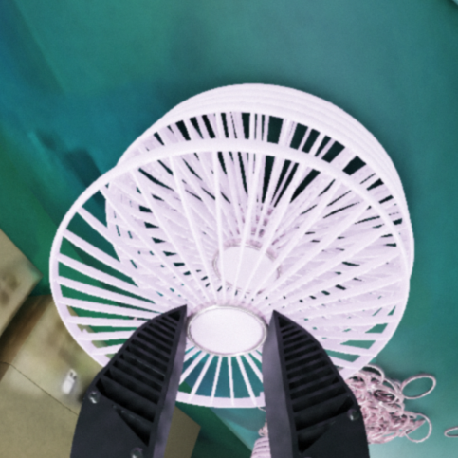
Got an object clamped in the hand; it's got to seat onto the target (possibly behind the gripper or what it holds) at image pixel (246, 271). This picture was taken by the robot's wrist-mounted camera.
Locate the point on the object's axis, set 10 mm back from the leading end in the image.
(226,329)

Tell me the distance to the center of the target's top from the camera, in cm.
14.8 cm

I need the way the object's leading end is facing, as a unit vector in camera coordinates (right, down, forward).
[0.03, -0.65, 0.76]

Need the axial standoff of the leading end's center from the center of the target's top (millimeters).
20.8

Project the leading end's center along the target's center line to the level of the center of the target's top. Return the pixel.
(240,273)

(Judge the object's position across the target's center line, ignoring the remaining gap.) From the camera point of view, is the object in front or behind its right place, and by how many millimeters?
Behind, 2.4 mm

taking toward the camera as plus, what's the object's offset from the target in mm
-2.4 mm

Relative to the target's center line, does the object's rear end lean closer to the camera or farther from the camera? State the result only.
closer

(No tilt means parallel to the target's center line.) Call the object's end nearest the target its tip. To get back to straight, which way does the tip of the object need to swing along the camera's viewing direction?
Toward the camera

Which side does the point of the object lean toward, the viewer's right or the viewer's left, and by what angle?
The viewer's left, 12°

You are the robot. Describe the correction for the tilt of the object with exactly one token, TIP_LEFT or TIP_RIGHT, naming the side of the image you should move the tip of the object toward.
TIP_RIGHT

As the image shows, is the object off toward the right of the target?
No
